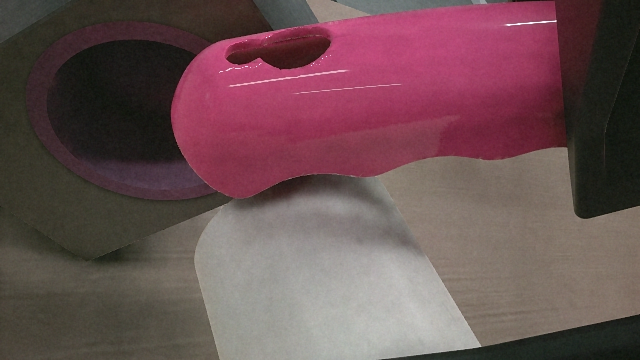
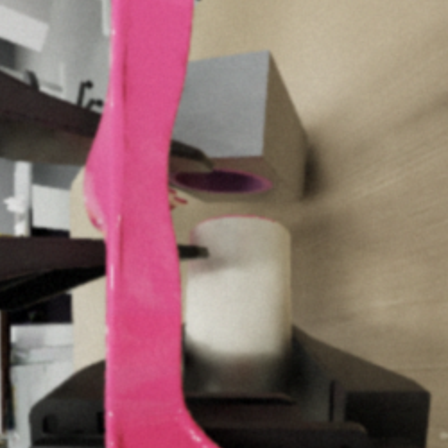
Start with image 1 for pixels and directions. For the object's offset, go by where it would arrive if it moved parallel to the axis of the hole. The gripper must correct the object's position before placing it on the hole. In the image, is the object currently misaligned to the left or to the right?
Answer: To the right
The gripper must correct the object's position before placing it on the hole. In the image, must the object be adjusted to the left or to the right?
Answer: To the left
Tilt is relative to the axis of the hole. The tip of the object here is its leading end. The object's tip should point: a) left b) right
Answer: b
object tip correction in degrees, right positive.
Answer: 17
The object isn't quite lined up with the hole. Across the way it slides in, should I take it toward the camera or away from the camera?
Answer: toward
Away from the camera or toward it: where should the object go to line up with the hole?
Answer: Toward it
